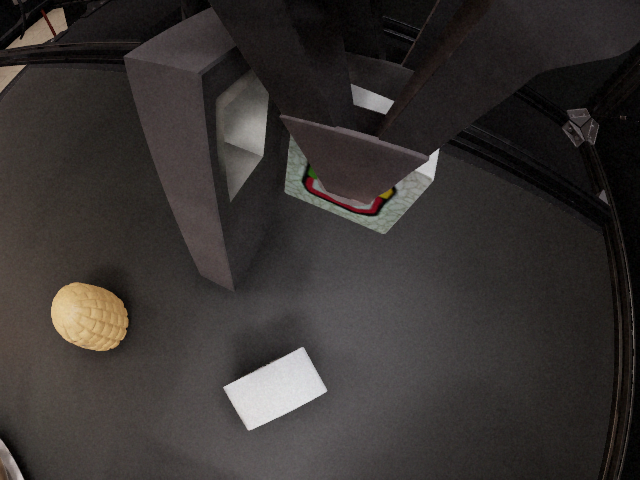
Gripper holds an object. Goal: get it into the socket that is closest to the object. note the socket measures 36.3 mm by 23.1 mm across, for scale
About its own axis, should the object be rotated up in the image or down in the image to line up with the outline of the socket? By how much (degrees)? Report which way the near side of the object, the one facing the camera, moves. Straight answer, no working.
7° up
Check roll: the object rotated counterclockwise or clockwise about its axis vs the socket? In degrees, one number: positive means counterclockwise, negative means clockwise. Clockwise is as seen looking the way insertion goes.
7
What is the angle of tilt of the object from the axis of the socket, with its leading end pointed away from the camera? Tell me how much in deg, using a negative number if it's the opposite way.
-1
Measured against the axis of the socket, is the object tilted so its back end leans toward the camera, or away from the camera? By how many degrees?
1° away
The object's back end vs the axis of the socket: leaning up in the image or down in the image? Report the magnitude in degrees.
1° up
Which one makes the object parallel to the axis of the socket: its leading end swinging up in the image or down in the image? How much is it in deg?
1° up
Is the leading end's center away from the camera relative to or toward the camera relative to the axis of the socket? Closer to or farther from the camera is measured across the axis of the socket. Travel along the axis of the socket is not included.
Away
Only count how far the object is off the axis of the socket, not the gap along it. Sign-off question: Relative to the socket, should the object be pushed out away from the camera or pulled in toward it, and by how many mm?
In toward the camera, 8.5 mm
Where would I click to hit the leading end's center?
(301, 136)
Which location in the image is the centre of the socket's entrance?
(247, 138)
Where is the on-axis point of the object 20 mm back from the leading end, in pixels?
(363, 162)
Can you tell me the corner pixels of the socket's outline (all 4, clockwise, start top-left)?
(221, 110), (272, 64), (263, 155), (229, 204)
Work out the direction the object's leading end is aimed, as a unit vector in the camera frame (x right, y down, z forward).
[-0.92, -0.39, -0.01]
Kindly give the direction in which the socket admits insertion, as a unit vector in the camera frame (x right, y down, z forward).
[-0.91, -0.41, 0.01]
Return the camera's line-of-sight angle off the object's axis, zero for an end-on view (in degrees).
80
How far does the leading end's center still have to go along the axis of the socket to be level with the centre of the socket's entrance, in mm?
12.3 mm
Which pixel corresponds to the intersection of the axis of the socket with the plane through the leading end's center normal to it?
(286, 153)
